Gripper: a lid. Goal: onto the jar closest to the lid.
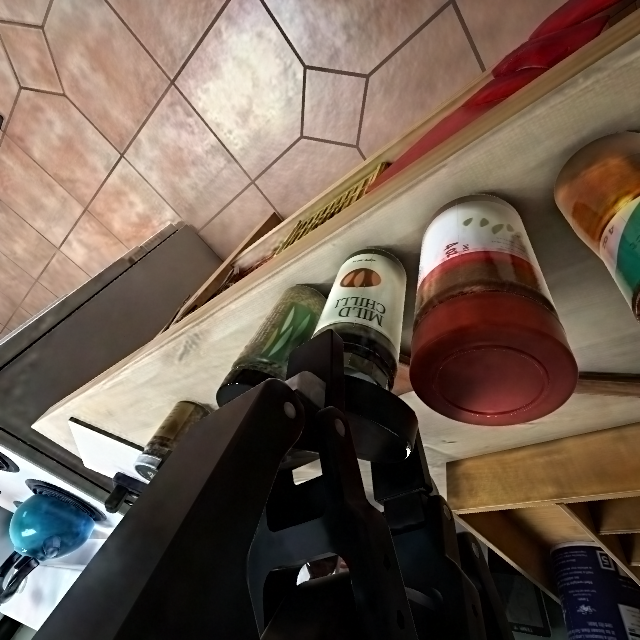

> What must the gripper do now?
Swing the lid's tail end 5 degrees right and 12 degrees toward the camera, pivoting on its leading end. Move the lid 6.2 mm left and 22.7 mm away from the camera. Then guide it straight on.
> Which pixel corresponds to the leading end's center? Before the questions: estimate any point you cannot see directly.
(354, 407)
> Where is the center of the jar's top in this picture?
(342, 394)
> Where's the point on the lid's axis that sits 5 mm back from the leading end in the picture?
(350, 418)
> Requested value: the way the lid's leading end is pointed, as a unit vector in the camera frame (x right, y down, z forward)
[0.34, -0.74, 0.57]
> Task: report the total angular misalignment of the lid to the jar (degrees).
13 degrees
